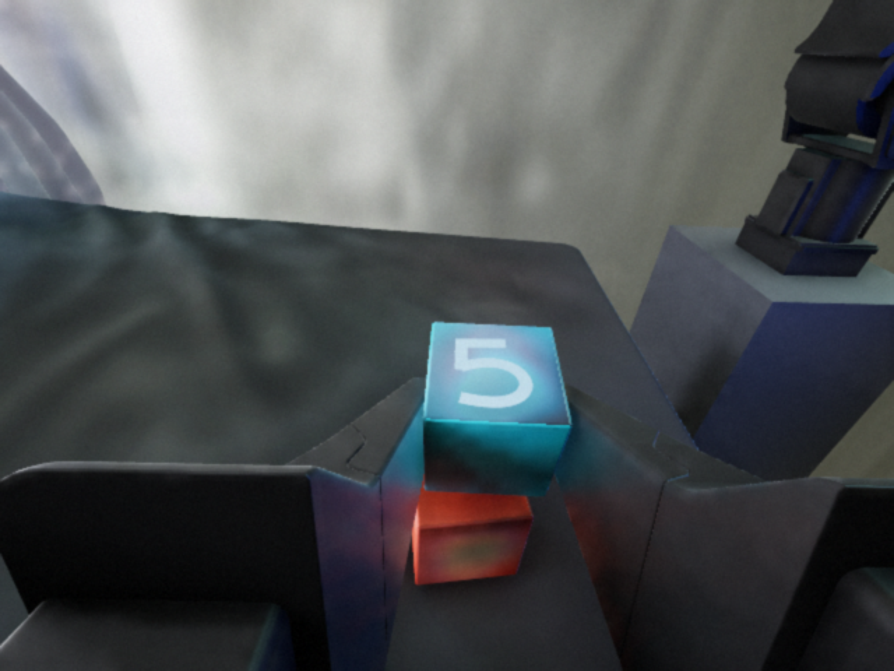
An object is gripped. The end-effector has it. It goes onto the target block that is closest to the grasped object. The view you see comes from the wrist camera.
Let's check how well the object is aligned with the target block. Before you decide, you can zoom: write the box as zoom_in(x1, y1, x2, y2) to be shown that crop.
zoom_in(360, 310, 650, 600)
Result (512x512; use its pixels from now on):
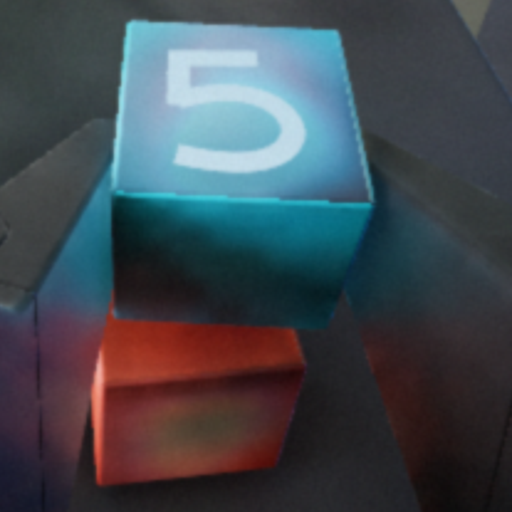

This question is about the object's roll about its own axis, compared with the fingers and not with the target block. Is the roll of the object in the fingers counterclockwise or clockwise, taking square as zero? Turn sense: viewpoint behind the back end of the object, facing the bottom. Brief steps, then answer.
Across its bottom, its midline runs from [120, 229] to [315, 238]
Square in the fingers, that would run from [120, 231] to [315, 236]
So it's rolled about 2° clockwise
=> Clockwise

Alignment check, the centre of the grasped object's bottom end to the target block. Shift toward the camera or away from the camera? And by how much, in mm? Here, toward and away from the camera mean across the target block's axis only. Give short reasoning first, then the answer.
Bottom at [217, 233], target block at [189, 286]
Gap along the axis ≈ 9.0 mm
Pushed straight on, it lands at [211, 271]
Its miss has a component of 19.1 px away from the camera
Scale that way ≈ 5.18 px/mm
Offset = 19.1 / 5.18 = 3.7 mm
=> 3.7 mm toward

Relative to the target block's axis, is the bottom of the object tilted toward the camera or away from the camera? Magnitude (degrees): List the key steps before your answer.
If it were straight, the object would be seen about 42° from end-on
It's seen about 34° from end-on
Its back end leans 42 - 34 = 8° toward the camera, so its bottom points away from the camera
=> 8° away

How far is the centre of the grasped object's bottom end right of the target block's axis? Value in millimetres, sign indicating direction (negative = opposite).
+3.1

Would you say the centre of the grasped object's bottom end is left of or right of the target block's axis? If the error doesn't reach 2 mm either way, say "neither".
Right

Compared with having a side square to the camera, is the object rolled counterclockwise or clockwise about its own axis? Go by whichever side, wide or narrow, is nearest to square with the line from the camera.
Counterclockwise

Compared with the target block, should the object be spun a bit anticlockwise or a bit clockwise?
anticlockwise

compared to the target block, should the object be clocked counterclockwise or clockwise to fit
counterclockwise
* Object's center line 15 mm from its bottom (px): [226, 173]
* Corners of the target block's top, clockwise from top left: [87, 218], [259, 208], [310, 367], [99, 386]
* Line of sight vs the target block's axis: 37°
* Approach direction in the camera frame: [-0.06, 0.82, 0.57]
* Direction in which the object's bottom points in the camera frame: [-0.03, 0.73, 0.68]
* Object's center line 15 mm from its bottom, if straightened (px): [229, 162]
